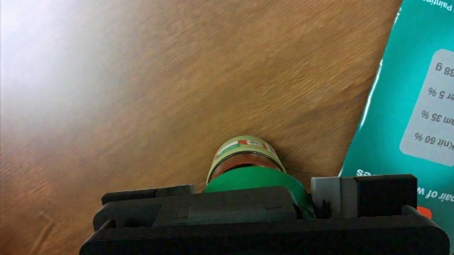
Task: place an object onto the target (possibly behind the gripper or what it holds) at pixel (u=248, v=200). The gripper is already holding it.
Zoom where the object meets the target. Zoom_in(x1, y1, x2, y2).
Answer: zoom_in(130, 15, 370, 255)
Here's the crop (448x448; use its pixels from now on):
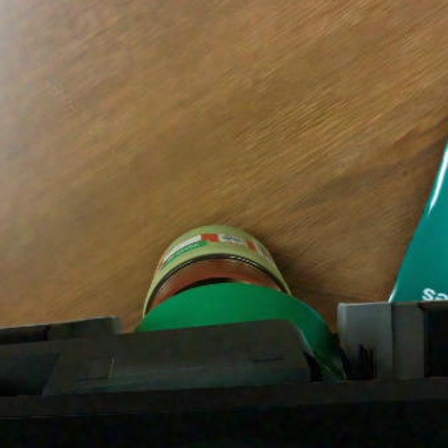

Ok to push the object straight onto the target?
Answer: Not yet. Tilt the object's rear end 2° right and 20° toward the camera, pivoting on its leading end. Move the object 3 mm left and 11 mm away from the camera. Then slide it straight on.
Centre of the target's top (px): (220, 346)
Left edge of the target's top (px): (144, 352)
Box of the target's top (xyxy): [145, 272, 298, 416]
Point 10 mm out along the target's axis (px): (221, 357)
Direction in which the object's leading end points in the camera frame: [0.04, -0.50, 0.87]
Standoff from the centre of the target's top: 40 mm
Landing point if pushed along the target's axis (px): (225, 319)
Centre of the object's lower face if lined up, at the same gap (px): (225, 398)
